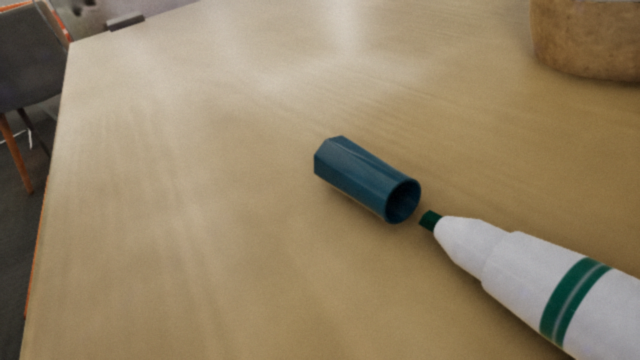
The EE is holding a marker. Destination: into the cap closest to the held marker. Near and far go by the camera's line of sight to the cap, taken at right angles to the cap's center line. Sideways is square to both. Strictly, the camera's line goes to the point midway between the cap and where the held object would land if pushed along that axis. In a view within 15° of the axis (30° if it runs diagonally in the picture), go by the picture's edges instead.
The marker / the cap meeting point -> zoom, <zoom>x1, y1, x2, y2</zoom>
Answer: <zoom>330, 130, 510, 310</zoom>
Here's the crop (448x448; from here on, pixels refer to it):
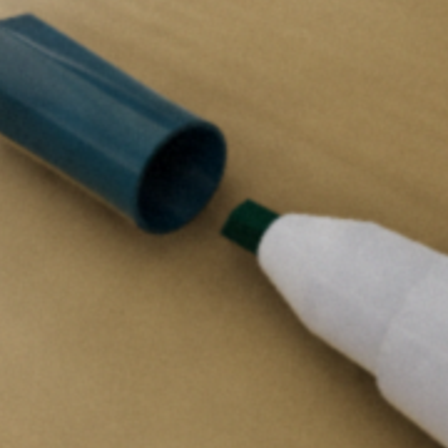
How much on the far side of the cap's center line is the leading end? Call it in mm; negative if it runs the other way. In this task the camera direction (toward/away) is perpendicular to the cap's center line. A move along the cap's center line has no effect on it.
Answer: 1.9
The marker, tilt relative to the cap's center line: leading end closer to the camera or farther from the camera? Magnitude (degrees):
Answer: Farther, 2.3°
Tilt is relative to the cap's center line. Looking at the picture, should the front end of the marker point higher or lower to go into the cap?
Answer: higher
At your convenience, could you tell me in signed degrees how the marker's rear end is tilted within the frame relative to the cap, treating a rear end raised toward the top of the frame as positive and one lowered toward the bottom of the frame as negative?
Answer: +2.3°
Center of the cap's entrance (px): (181, 179)
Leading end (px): (225, 217)
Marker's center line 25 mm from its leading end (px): (436, 337)
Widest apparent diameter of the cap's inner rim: 115 px
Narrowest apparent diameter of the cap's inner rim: 68 px
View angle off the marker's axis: 55.6°
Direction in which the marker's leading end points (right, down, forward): [-0.53, -0.35, 0.77]
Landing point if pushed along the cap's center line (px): (185, 191)
